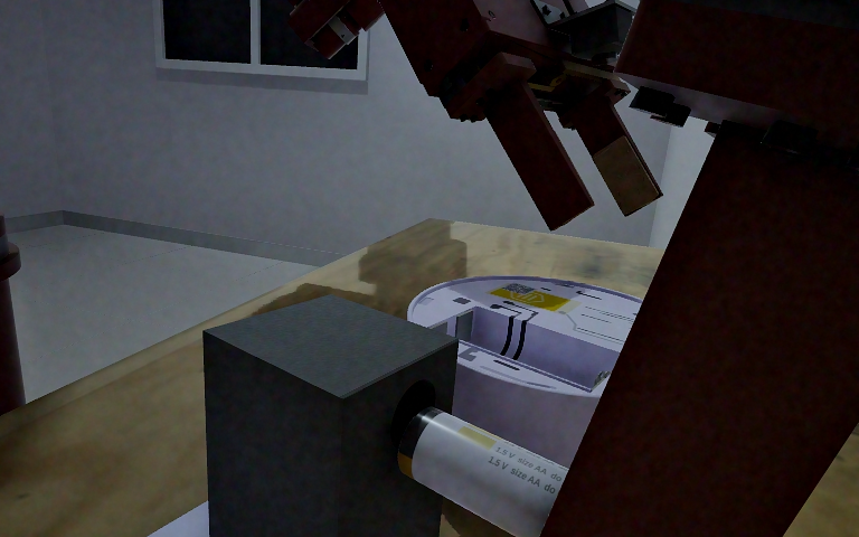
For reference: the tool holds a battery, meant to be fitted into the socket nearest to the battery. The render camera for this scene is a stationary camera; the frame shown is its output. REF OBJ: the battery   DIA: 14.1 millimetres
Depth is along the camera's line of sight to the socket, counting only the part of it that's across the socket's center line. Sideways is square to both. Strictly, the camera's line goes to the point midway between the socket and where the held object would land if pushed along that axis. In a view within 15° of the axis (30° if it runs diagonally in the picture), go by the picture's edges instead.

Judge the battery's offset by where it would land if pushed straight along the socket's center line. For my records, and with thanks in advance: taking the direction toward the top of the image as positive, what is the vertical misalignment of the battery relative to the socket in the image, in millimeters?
-4.0 mm
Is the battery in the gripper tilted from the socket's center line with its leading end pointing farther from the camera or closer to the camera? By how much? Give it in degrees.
closer, 1°
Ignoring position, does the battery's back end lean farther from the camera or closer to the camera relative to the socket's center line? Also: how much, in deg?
farther, 1°
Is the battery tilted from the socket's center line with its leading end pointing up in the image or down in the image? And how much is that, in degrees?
up, 1°
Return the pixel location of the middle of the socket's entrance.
(414,414)
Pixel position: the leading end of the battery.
(417,439)
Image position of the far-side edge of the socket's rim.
(429,422)
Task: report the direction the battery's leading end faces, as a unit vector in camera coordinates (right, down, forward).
[-0.81, -0.24, 0.53]
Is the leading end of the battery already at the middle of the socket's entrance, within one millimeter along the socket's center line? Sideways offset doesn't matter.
no
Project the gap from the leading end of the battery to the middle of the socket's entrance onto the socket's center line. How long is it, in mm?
3.0 mm
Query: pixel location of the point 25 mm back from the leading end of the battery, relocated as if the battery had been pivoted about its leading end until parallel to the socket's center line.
(530,495)
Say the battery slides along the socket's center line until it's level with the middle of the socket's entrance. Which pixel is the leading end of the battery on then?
(406,433)
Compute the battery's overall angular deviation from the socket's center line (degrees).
1°
